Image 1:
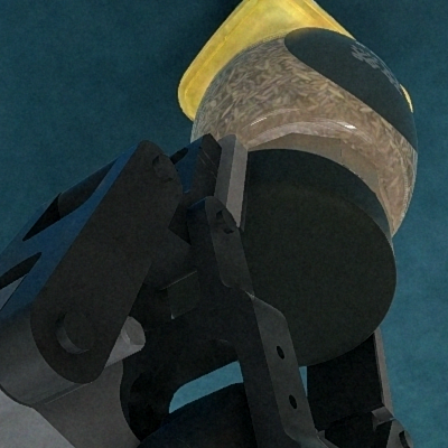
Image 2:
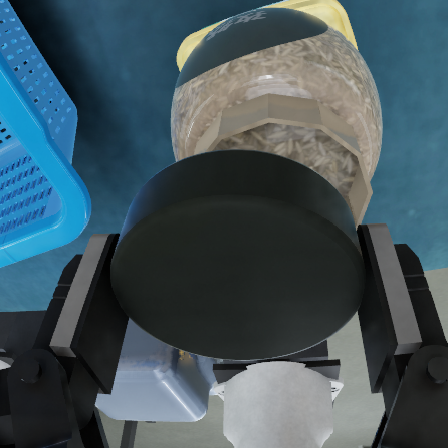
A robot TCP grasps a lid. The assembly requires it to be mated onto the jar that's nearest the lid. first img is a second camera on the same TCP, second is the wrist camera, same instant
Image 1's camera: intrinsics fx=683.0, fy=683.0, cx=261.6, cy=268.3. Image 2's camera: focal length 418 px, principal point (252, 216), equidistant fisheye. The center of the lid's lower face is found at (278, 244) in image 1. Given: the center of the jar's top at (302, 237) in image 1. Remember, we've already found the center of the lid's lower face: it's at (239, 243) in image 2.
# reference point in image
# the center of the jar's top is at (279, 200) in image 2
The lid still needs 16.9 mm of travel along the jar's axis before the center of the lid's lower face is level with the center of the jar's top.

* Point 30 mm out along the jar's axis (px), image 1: (302, 298)
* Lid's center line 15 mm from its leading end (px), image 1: (277, 277)
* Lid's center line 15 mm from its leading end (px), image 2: (237, 286)
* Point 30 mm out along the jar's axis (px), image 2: (282, 276)
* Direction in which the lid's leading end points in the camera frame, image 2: [0.01, -0.67, 0.75]
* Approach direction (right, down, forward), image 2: [0.03, -0.66, 0.75]
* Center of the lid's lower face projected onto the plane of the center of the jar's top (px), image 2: (242, 204)
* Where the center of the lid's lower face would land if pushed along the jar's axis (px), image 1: (280, 212)
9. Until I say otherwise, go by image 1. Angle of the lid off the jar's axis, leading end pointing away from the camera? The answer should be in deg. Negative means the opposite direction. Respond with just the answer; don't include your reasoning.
-0.9
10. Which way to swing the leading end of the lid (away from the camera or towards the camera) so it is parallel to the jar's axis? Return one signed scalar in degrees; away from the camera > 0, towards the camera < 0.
0.9
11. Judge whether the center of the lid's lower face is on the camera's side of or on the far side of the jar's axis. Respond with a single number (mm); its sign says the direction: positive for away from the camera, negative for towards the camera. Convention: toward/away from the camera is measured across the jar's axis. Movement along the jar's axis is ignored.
-9
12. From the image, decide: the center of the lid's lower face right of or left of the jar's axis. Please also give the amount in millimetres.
Left, 7 mm
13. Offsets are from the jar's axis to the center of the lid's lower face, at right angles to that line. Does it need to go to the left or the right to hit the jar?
right
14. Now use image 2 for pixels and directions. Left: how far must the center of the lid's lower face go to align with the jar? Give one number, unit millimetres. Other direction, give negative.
-11
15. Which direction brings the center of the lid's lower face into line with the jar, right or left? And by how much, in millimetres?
Right, 11 mm
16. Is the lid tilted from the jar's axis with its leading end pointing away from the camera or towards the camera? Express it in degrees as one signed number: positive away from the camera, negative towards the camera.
-0.3
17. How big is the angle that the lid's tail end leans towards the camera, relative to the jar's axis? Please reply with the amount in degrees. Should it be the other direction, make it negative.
-0.3
